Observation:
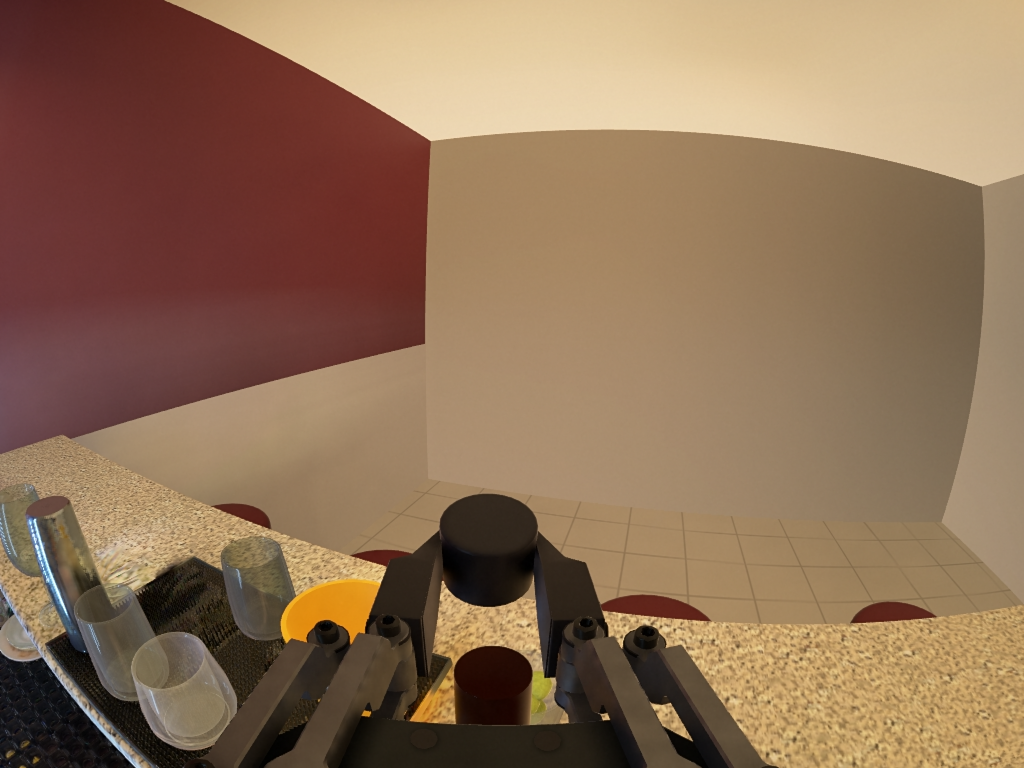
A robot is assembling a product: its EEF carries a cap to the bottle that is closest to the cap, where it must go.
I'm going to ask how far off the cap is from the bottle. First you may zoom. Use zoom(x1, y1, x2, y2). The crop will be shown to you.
zoom(290, 450, 590, 750)
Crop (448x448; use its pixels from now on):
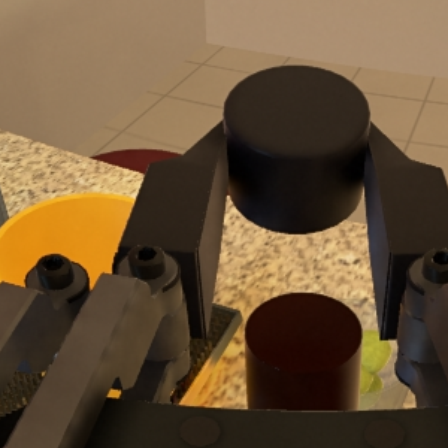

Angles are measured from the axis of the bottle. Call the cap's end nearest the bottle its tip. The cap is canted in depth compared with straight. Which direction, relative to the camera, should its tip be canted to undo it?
Toward the camera

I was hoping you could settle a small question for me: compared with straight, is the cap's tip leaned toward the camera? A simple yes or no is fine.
No

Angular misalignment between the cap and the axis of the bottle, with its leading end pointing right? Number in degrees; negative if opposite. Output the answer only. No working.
0

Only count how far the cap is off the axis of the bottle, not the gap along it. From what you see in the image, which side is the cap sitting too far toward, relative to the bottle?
The left

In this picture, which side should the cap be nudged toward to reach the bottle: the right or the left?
It should be nudged toward the right.

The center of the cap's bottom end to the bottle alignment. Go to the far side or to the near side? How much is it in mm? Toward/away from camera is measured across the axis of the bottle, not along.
near side, 15 mm

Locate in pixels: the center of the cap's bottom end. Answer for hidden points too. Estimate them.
(295, 184)

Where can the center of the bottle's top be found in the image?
(303, 328)

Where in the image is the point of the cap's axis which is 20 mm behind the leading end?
(296, 119)

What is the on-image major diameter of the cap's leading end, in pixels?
134 px

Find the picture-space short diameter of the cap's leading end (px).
94 px

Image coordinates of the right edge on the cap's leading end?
(363, 184)

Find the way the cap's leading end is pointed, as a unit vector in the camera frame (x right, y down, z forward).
[-0.04, 0.92, 0.38]

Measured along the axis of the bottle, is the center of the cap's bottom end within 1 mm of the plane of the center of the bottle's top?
no

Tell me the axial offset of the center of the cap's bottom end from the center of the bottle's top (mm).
34 mm

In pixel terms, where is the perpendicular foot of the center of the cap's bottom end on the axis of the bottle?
(304, 222)

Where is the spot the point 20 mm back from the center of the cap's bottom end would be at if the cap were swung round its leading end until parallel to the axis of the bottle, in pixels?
(296, 109)
